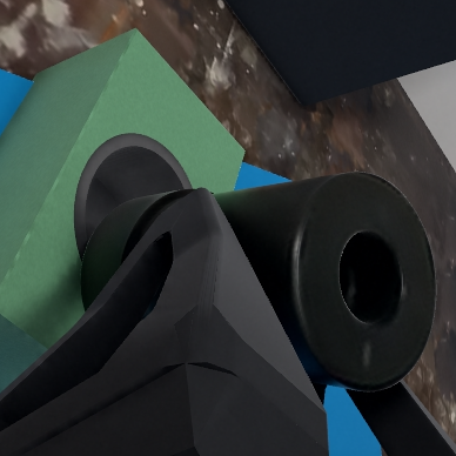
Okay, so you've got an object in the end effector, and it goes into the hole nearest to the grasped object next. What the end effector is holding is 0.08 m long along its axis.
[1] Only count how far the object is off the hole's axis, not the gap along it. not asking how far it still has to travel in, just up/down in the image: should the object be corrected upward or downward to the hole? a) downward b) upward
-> b

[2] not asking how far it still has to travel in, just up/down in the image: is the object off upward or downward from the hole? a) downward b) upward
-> a

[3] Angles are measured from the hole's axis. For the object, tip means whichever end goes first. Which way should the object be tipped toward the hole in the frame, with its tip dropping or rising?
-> dropping

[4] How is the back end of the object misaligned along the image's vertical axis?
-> Tilted down

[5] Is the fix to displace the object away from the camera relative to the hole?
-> Yes

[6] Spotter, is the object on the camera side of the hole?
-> Yes

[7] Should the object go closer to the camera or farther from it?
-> Farther

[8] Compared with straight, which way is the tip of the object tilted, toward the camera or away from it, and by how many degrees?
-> Away from the camera, 15°

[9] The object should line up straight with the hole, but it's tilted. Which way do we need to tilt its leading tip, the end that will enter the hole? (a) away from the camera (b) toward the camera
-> b
